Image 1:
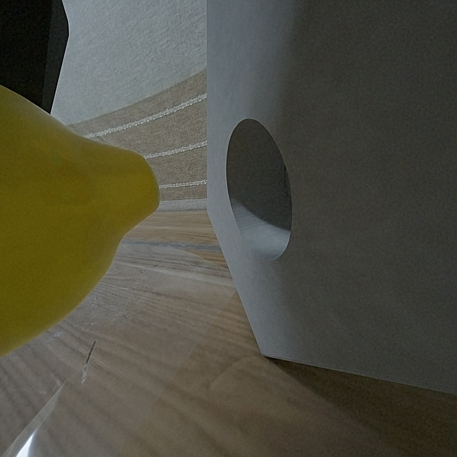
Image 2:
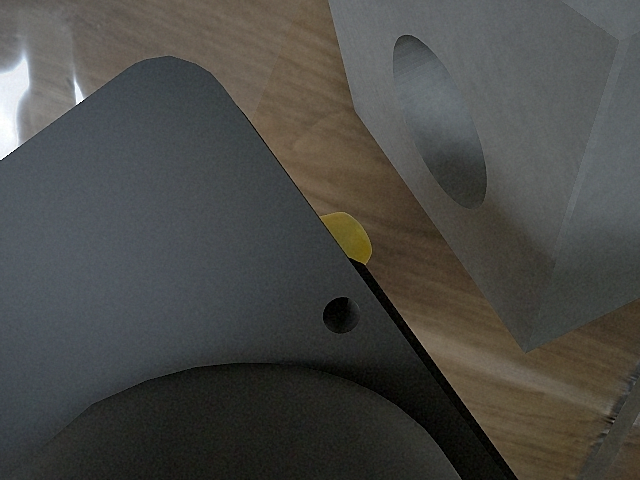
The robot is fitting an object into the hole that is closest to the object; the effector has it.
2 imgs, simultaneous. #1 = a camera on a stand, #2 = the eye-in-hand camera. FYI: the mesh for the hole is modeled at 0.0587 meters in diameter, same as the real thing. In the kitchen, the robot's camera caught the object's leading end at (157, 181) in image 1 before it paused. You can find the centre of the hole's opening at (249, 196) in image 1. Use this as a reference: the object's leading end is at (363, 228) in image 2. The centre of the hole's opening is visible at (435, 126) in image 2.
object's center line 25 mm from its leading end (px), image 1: (45, 204)
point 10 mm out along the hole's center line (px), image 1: (228, 200)
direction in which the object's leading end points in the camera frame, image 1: [0.85, -0.32, 0.42]
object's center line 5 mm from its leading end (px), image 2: (349, 237)
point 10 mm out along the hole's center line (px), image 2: (406, 140)
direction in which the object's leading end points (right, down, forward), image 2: [0.81, -0.58, -0.06]
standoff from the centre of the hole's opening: 36 mm
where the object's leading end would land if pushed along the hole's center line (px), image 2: (469, 176)
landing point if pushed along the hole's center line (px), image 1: (265, 162)
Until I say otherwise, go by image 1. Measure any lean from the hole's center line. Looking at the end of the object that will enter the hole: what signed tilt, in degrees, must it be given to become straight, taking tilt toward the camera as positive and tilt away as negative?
10°
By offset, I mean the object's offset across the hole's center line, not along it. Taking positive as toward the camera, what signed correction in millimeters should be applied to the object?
-18 mm
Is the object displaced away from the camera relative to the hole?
No
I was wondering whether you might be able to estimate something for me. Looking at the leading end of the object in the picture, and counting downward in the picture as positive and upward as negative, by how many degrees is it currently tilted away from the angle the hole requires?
-3°
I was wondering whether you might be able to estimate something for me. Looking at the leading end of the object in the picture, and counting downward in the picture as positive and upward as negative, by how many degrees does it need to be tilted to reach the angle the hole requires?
+3°
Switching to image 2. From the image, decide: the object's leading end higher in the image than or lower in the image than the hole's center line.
lower
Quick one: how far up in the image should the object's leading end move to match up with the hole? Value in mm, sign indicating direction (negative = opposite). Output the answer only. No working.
18
